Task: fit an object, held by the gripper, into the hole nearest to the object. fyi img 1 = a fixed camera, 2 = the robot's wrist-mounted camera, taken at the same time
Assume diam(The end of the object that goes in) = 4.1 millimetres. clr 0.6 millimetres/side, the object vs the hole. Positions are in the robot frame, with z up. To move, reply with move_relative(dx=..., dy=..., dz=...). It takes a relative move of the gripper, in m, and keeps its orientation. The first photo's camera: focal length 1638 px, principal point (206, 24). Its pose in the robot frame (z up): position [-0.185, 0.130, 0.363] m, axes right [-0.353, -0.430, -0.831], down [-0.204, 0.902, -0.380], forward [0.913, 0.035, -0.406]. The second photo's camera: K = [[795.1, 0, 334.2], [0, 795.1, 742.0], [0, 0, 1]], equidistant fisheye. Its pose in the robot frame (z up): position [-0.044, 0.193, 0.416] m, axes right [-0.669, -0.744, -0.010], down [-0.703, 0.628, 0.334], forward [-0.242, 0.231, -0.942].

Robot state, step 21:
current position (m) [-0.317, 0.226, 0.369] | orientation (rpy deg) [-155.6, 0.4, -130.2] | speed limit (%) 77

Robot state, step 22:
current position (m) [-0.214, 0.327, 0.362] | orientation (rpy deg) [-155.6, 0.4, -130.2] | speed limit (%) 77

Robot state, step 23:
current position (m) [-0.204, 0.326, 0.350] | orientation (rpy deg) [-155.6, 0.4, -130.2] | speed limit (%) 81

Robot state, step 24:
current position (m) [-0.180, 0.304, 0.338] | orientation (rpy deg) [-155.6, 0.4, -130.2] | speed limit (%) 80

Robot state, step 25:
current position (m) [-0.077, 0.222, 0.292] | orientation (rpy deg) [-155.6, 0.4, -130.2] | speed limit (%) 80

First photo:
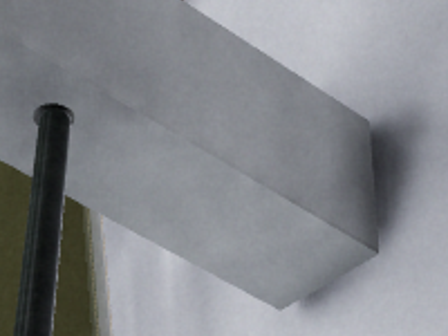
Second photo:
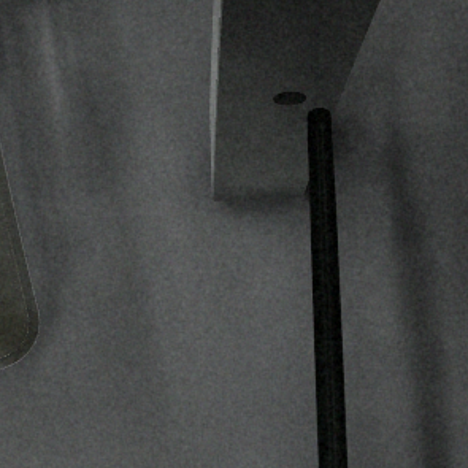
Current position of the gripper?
[-0.077, 0.222, 0.292]
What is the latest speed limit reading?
80%
